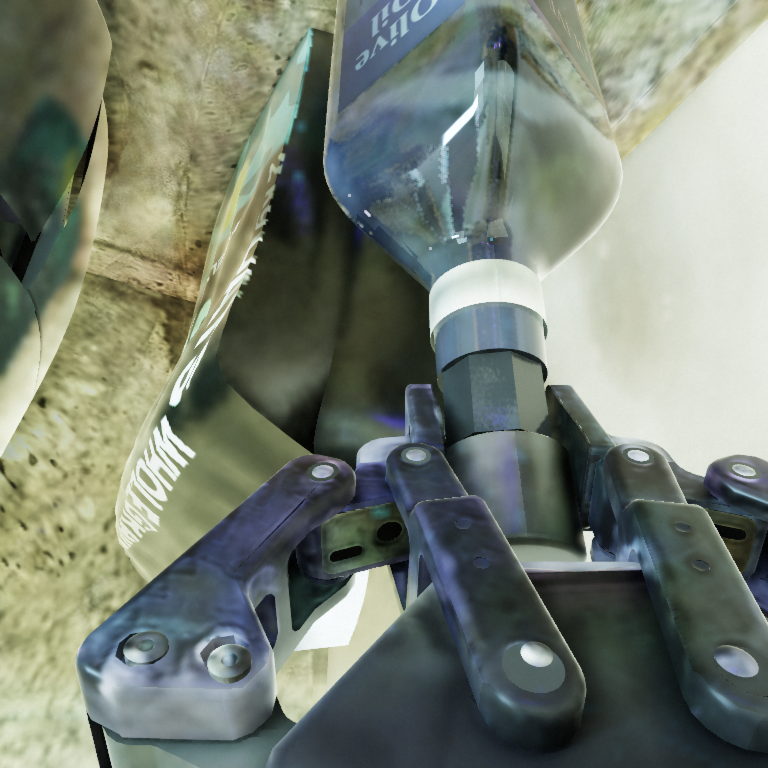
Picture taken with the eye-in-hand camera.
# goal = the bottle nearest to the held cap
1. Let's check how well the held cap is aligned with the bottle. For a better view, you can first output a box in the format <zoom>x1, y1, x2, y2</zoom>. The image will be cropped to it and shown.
<zoom>410, 350, 620, 560</zoom>
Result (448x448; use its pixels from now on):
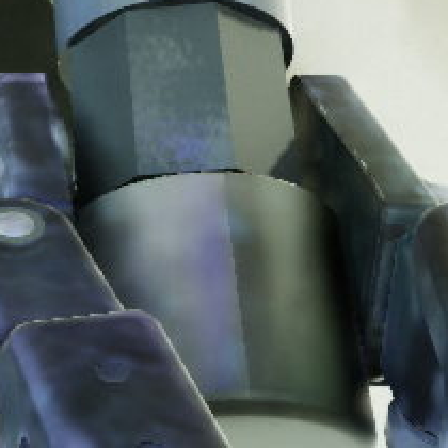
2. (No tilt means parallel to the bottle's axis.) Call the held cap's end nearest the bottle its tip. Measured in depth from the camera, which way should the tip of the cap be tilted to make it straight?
Toward the camera
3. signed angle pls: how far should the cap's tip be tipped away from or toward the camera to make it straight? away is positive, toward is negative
-4.5°
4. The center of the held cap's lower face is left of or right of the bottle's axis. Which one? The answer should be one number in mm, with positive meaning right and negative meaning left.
+0.2
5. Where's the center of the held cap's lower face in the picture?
[194, 243]
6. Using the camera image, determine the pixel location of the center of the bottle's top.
[190, 219]
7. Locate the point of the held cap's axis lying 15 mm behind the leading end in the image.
[208, 368]
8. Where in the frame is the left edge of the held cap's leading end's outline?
[53, 255]
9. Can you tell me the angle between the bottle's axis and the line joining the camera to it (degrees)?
65.7
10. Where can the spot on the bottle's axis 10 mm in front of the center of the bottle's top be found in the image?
[198, 302]
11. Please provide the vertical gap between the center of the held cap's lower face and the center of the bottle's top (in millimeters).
2.9
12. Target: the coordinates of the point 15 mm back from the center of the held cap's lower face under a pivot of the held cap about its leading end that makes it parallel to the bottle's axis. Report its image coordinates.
[207, 372]
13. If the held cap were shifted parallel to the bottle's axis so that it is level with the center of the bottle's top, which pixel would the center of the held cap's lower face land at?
[192, 220]
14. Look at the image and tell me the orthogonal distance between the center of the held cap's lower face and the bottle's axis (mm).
0.4
